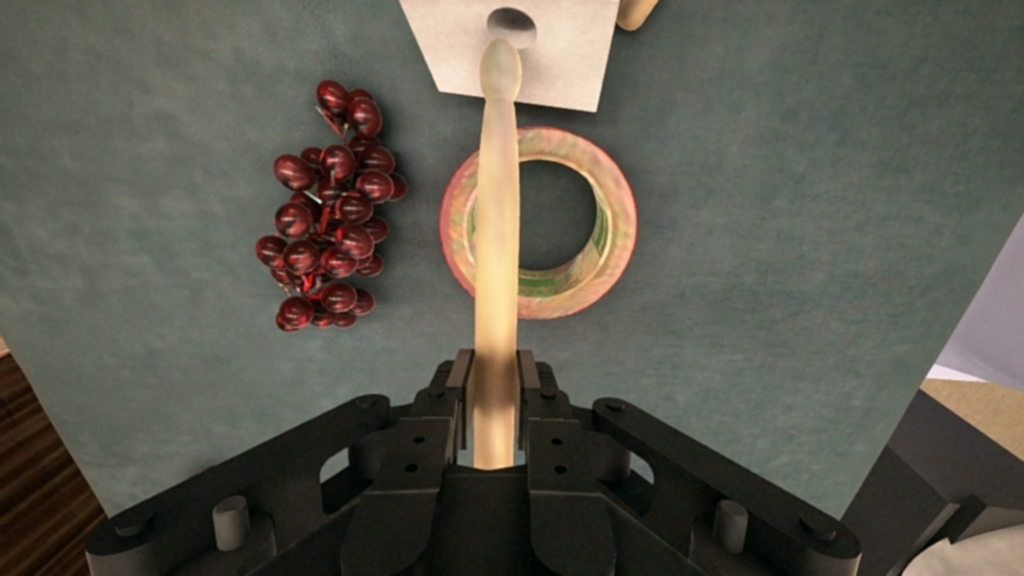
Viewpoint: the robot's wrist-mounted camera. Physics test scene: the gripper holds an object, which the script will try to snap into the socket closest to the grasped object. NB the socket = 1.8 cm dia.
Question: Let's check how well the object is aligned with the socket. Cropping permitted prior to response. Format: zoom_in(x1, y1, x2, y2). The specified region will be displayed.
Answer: zoom_in(320, 0, 580, 260)
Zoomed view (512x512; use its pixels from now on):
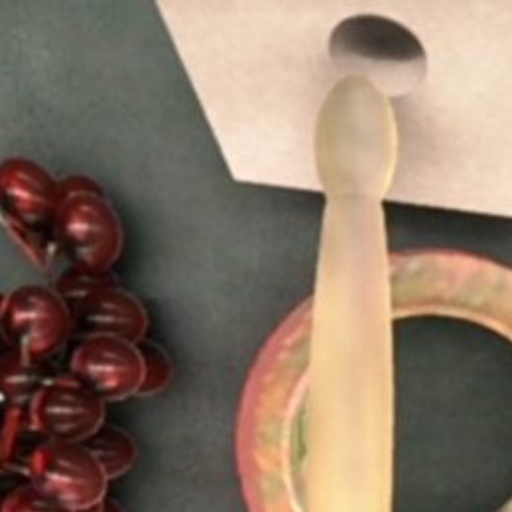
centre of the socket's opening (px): [378, 57]
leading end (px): [356, 75]
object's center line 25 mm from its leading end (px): [353, 225]
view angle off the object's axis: 66°
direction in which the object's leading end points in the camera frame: [0.02, -0.99, -0.17]
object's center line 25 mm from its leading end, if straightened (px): [326, 205]
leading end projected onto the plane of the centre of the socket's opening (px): [361, 52]
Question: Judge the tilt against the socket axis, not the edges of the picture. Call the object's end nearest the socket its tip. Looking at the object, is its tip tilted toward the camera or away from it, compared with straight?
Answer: toward
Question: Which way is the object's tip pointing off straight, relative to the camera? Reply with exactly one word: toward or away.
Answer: toward
